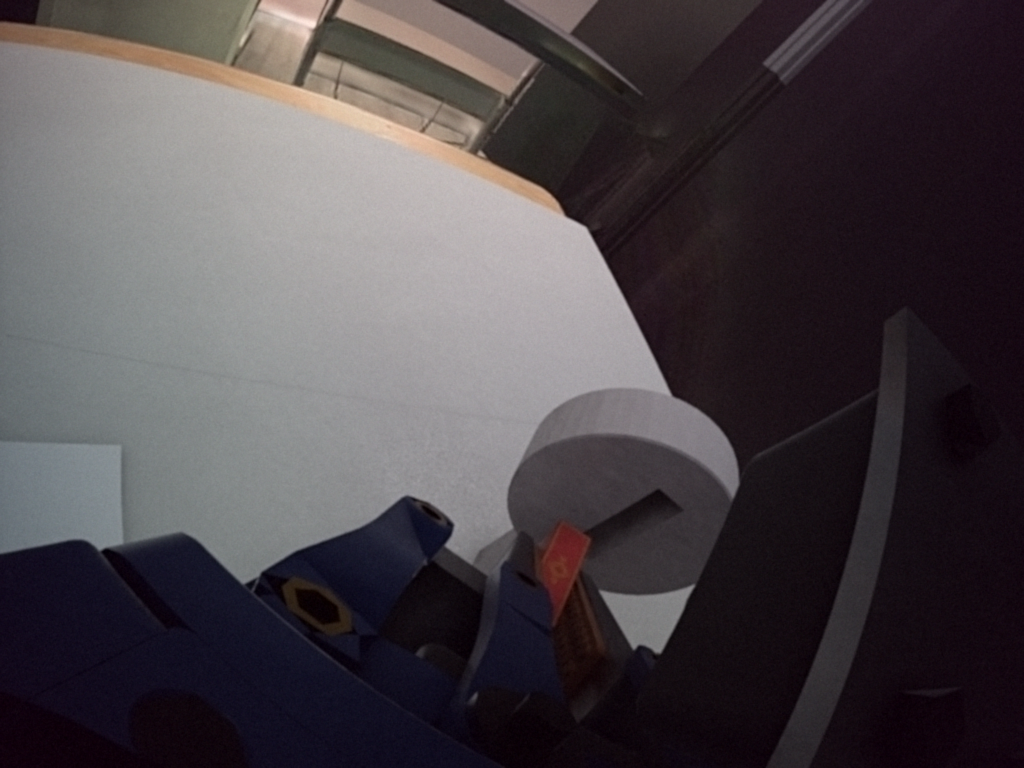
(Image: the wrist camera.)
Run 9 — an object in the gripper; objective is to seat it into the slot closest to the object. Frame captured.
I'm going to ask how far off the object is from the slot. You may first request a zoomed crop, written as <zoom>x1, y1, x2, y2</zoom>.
<zoom>370, 330, 720, 680</zoom>
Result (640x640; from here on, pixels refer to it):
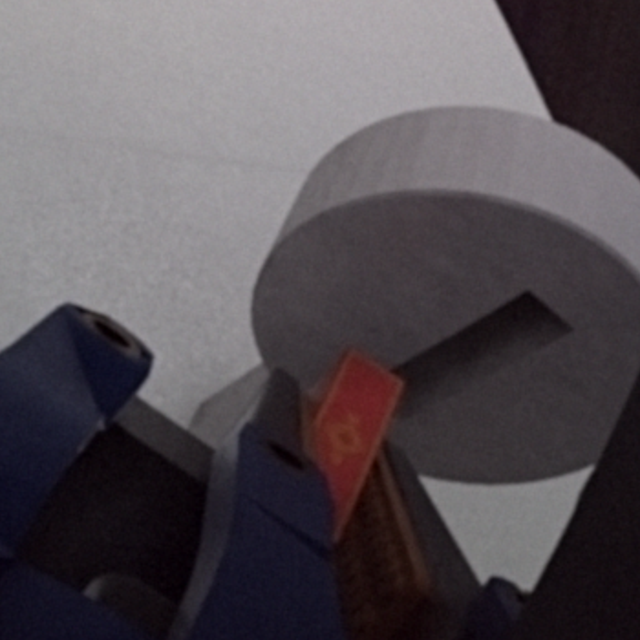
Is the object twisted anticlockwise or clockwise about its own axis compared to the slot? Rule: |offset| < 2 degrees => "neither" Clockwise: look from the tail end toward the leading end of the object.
anticlockwise
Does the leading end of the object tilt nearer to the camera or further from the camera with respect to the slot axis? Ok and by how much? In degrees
5 degrees further
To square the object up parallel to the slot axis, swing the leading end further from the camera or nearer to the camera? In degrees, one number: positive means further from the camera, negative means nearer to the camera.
-5
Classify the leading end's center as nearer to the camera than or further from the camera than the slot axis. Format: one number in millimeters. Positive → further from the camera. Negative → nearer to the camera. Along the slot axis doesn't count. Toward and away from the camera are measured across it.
7
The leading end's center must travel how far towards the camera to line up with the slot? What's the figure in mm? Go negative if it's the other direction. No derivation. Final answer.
7
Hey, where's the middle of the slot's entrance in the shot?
(455, 364)
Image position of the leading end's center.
(313, 429)
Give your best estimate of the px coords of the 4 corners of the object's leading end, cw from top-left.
(349, 345), (405, 382), (283, 496), (237, 466)
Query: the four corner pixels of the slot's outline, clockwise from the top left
(350, 391), (528, 289), (575, 329), (395, 424)
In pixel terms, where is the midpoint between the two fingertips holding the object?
(300, 468)
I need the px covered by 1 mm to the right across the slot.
5.7
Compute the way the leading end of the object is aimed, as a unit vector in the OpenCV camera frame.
[0.38, -0.43, 0.82]
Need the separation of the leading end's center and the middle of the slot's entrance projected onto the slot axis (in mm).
17
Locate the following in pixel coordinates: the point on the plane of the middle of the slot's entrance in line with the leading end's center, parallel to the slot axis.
(340, 357)
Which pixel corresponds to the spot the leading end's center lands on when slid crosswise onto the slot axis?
(436, 441)
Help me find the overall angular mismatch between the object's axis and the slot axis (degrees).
6
